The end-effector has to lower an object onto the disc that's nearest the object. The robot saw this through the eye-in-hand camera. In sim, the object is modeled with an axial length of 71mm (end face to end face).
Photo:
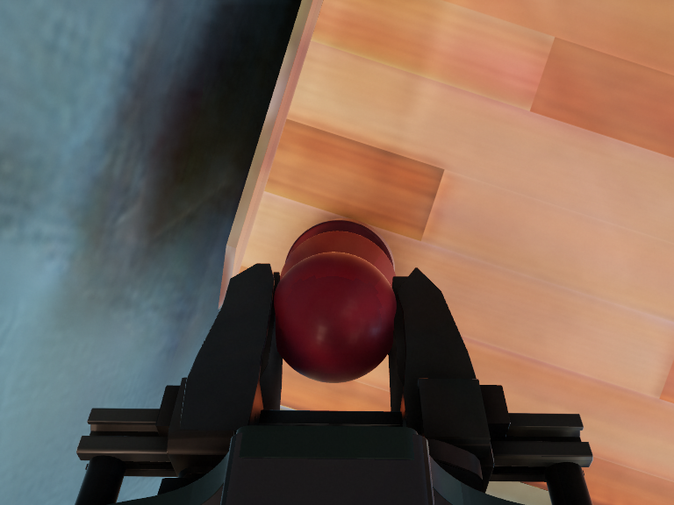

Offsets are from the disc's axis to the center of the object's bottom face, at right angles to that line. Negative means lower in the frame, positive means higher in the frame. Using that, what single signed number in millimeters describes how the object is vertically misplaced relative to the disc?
-3 mm
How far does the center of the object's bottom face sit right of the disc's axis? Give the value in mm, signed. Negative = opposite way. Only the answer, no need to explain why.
0
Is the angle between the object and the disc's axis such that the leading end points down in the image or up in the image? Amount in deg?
1° down
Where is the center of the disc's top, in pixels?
[338, 275]
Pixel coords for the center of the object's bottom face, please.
[338, 290]
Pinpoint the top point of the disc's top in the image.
[338, 219]
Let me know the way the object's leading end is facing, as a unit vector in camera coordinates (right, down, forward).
[0.02, -0.05, 1.00]
